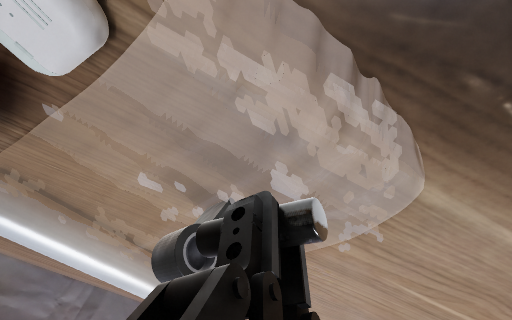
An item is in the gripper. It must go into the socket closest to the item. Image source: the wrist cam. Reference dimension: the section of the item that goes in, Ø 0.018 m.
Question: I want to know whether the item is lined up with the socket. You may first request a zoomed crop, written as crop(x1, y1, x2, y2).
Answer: crop(100, 110, 310, 320)
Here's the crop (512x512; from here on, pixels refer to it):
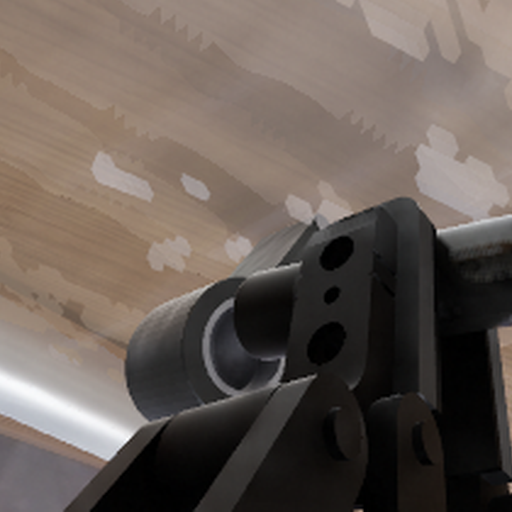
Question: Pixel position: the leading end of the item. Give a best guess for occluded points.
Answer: (260, 316)
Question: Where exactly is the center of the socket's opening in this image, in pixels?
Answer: (247, 346)
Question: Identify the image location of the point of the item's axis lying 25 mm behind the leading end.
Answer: (358, 298)
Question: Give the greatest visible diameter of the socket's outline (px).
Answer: 89
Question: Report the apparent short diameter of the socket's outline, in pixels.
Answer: 73
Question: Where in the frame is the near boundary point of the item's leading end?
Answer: (231, 325)
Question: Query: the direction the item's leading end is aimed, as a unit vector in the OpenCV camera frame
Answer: [-0.84, 0.28, 0.46]
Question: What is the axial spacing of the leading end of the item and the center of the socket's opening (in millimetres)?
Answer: 20.2
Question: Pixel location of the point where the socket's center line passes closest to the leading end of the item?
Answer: (298, 332)
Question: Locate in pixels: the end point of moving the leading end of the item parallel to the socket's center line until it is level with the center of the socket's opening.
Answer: (211, 331)
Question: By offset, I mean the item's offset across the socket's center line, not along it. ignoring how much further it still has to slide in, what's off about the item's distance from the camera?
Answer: it's too close
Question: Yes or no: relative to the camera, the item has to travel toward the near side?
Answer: No
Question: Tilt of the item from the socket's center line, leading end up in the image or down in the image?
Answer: up
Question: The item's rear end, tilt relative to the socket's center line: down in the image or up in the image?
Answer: down
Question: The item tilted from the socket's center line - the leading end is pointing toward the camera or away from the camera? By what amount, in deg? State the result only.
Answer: 14° toward
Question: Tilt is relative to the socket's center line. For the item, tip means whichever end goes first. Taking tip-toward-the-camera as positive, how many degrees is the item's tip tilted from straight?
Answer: 14 degrees
